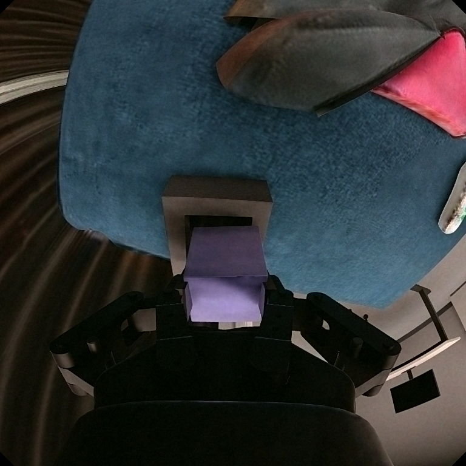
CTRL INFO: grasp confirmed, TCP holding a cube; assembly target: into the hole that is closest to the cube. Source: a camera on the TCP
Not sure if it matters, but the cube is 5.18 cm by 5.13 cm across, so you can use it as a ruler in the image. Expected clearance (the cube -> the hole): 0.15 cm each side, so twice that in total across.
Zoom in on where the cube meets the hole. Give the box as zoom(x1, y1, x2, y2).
zoom(170, 190, 310, 330)
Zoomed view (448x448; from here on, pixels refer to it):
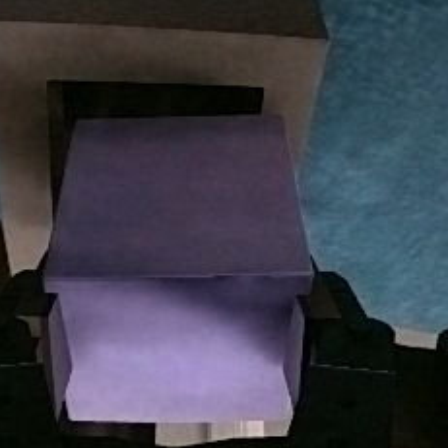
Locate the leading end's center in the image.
(178, 195)
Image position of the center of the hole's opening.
(148, 164)
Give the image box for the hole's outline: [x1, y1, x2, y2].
[41, 75, 265, 236]
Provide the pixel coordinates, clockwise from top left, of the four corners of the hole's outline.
(41, 75), (265, 87), (238, 236), (53, 227)
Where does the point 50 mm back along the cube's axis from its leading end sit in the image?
(175, 352)
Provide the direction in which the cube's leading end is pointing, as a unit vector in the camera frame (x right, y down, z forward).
[-0.01, -0.59, 0.81]
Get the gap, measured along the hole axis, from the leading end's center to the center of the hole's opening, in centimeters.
0.82 cm
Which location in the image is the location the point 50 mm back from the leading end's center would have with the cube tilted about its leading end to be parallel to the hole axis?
(177, 363)
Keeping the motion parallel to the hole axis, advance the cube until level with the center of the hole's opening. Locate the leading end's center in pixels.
(178, 174)
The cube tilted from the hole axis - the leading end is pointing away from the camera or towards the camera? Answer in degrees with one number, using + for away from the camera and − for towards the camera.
5
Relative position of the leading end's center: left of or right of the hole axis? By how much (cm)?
Right, 0.79 cm
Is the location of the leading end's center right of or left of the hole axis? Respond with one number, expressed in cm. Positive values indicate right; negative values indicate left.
0.79
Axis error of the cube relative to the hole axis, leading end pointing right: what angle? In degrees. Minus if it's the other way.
0
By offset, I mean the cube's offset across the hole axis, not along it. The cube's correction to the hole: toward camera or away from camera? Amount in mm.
Toward camera, 3.3 mm.
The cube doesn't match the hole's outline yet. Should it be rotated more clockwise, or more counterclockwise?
It should be rotated more clockwise.
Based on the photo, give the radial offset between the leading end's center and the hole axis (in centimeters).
0.86 cm
